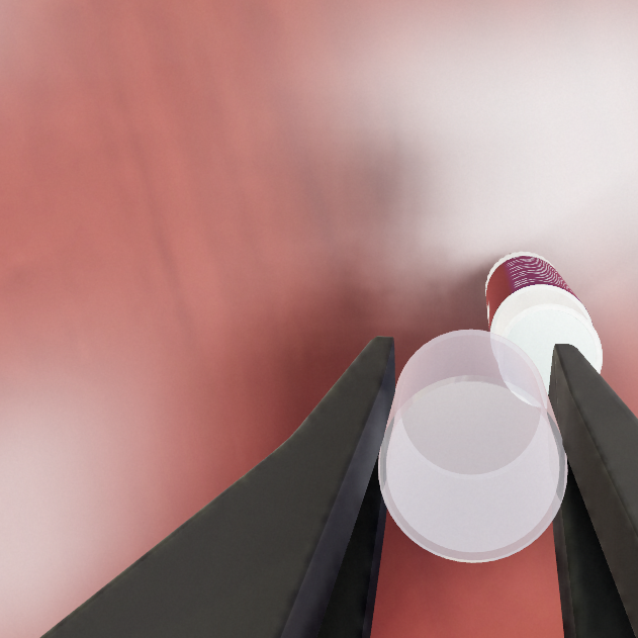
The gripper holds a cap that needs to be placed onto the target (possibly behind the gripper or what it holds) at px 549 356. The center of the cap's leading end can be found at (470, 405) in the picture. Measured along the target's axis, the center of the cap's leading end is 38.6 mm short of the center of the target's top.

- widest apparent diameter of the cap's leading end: 153 px
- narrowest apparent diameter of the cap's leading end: 151 px
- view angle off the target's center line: 15°
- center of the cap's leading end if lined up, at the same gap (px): (573, 416)
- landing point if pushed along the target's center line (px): (471, 348)
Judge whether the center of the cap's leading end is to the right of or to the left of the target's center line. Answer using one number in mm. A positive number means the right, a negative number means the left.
-16.7
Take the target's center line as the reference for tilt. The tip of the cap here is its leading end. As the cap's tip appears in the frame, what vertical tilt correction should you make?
Tip tilted down
